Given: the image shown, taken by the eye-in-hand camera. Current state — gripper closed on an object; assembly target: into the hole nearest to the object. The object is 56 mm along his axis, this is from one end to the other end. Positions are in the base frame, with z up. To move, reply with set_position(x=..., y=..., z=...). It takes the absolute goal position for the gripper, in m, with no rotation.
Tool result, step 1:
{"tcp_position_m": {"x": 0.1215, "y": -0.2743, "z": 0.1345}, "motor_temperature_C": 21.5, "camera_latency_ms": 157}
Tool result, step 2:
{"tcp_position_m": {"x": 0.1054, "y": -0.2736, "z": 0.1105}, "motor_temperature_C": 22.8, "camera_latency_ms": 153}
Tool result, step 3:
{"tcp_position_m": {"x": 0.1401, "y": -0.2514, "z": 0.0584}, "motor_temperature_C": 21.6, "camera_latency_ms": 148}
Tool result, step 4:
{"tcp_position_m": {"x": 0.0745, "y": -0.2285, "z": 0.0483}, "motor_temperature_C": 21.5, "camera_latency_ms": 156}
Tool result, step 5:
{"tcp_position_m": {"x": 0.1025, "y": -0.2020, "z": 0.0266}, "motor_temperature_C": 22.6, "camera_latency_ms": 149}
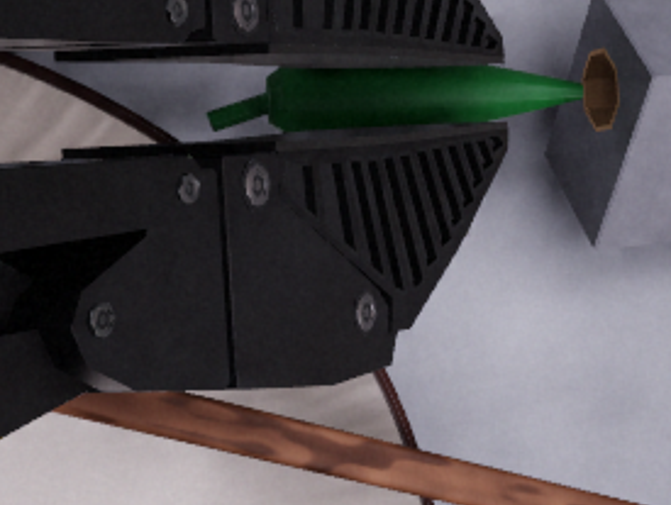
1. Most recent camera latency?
149 ms
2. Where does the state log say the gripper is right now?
{"x": 0.1025, "y": -0.2020, "z": 0.0266}
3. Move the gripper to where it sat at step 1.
set_position(x=0.1215, y=-0.2743, z=0.1345)
